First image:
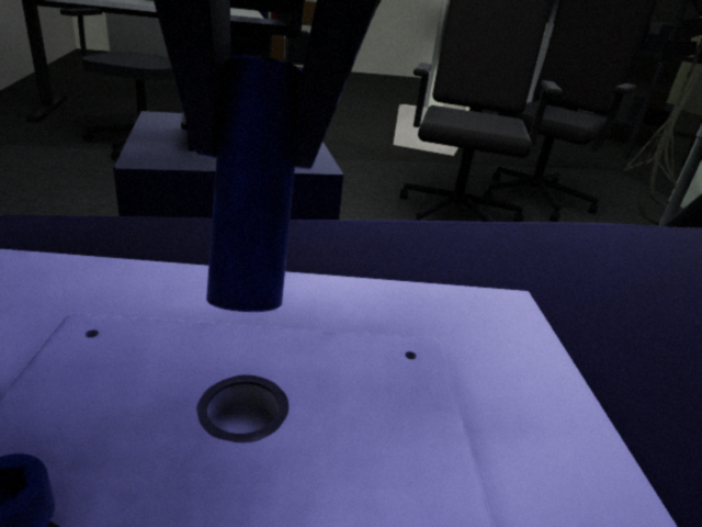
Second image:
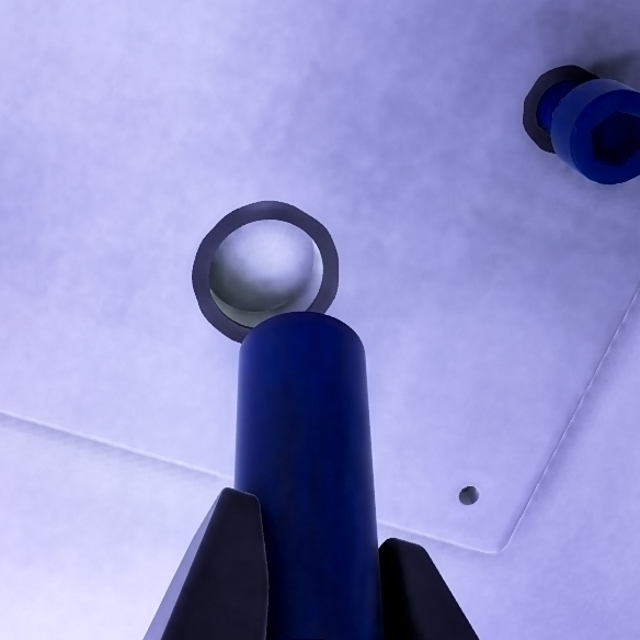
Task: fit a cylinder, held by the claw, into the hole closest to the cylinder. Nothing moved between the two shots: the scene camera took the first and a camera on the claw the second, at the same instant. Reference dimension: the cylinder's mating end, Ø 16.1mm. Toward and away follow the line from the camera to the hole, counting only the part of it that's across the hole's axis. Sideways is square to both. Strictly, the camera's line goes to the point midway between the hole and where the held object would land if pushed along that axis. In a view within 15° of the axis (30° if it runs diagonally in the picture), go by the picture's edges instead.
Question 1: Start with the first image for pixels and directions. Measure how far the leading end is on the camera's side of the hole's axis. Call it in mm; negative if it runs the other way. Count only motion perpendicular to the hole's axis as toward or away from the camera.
-0.5
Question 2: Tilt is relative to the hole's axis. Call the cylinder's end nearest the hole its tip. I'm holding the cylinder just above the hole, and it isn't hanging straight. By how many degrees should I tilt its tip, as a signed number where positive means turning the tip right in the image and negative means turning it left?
4°
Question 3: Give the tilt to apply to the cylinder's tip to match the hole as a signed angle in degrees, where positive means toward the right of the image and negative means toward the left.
+4°
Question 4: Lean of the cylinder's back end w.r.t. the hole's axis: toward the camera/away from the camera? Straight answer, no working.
away
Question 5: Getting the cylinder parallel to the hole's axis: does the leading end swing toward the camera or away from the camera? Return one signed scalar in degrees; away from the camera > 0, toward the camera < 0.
21
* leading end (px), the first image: [244, 303]
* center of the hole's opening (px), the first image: [243, 405]
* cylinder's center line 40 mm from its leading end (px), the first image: [259, 114]
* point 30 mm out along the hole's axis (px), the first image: [244, 304]
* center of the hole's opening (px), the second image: [266, 276]
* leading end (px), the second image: [301, 357]
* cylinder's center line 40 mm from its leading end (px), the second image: [306, 613]
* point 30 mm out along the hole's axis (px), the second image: [303, 353]
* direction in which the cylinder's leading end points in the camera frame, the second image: [0.01, -0.69, 0.73]
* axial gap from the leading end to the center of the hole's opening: 29.8 mm
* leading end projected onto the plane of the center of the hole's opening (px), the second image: [265, 279]
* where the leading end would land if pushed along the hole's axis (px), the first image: [243, 404]
